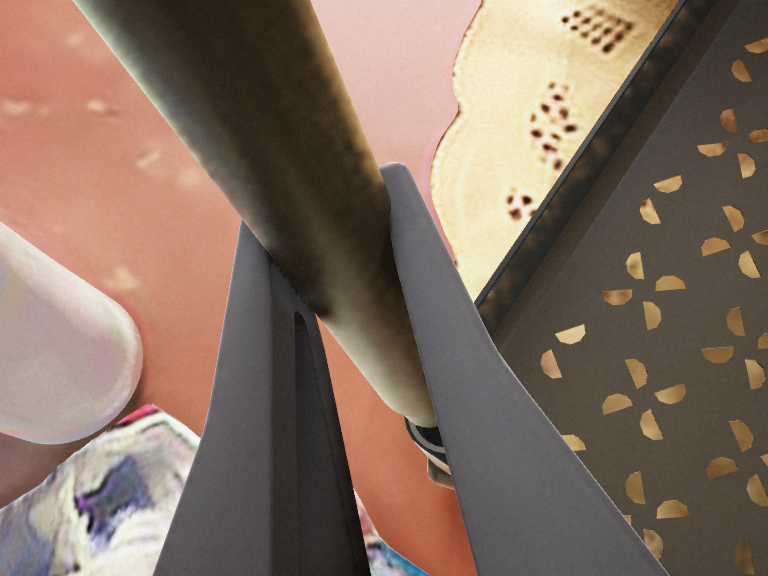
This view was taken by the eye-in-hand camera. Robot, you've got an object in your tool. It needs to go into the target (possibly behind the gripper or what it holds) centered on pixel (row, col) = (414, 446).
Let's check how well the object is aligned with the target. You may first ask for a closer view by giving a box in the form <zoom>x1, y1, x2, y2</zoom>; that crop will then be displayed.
<zoom>350, 320, 500, 470</zoom>
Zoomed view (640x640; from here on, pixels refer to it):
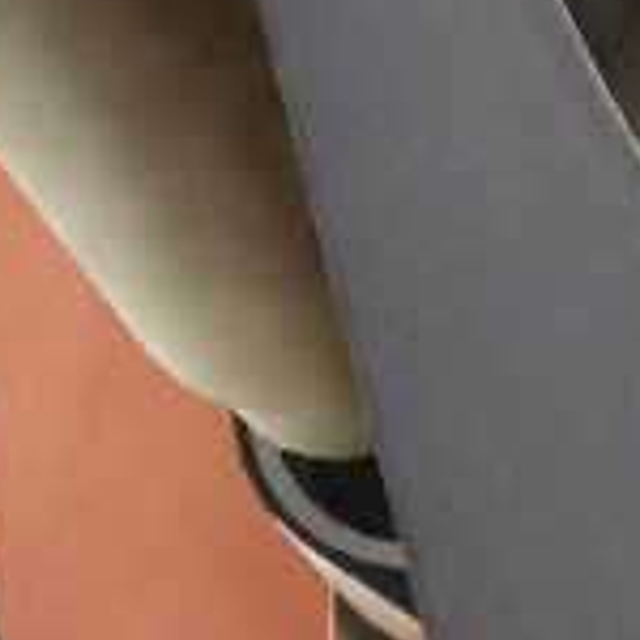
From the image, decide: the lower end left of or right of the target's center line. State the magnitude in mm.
left, 3.3 mm
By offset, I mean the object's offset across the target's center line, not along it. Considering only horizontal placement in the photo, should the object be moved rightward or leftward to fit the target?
It should be moved rightward.
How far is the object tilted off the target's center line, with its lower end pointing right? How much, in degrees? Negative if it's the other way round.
3.4
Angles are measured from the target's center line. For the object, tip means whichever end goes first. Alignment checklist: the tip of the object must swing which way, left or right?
left
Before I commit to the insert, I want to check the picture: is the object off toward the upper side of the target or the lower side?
It's off toward the upper side in the picture.
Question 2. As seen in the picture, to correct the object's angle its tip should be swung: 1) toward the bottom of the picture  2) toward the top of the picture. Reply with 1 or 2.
2
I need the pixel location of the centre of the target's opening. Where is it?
[413, 401]
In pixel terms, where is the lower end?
[341, 329]
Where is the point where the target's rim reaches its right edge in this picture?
[550, 398]
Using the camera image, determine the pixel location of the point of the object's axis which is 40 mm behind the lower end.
[203, 90]
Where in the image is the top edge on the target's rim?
[410, 267]
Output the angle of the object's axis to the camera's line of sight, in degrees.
16.4°
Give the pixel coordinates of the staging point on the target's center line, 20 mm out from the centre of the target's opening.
[385, 318]
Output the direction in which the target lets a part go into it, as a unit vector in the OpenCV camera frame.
[0.13, 0.32, 0.94]
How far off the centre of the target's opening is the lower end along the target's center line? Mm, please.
Can't tell exactly when looking along the axis: roughly 0 to 15 mm. A side view would help.
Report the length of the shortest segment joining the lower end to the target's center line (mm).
4.4 mm
